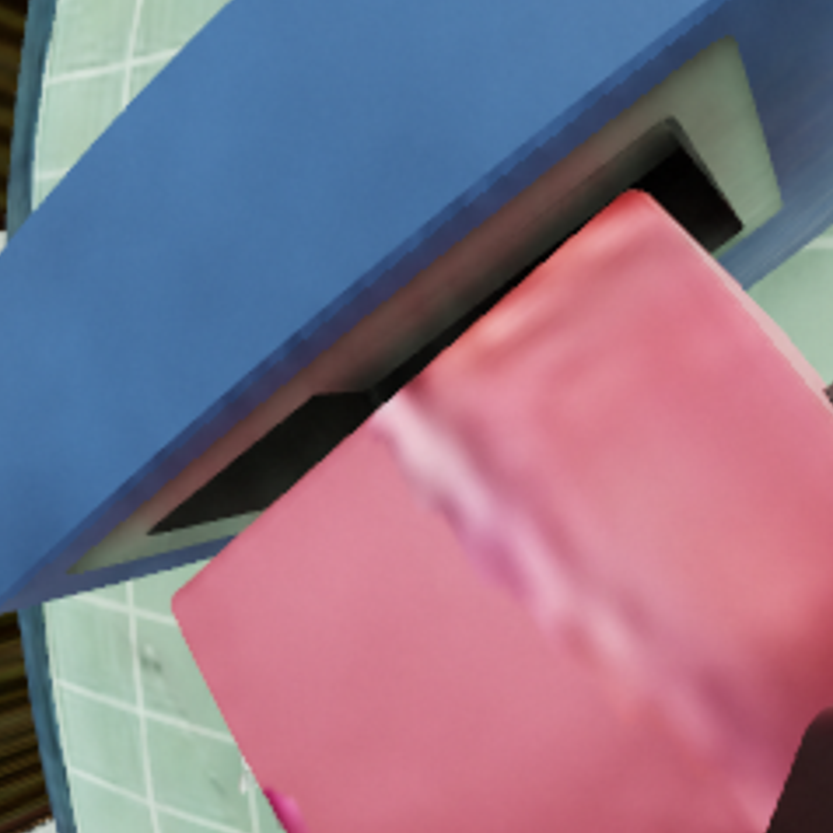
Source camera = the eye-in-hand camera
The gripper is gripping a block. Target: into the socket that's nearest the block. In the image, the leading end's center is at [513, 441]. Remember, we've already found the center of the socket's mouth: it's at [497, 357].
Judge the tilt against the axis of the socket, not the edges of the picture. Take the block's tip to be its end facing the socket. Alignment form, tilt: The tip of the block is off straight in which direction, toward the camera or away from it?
The tip is off straight by 11° away from the camera.
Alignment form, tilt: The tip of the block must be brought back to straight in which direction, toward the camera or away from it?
The tip must be brought back 11° toward the camera.
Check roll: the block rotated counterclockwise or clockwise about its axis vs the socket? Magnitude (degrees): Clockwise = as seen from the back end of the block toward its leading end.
0°
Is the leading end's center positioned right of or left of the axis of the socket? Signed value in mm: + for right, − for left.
-4.3
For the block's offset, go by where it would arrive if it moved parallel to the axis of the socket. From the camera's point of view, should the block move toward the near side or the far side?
Toward the near side.
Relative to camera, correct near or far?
Near
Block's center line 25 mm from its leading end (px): [619, 596]
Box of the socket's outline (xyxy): [138, 111, 745, 538]
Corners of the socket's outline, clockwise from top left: [138, 538], [671, 111], [745, 228], [416, 471]
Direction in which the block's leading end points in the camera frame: [-0.55, -0.72, 0.42]
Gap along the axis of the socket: 9.9 mm
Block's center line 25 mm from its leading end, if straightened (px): [619, 597]
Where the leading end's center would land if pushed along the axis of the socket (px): [473, 380]
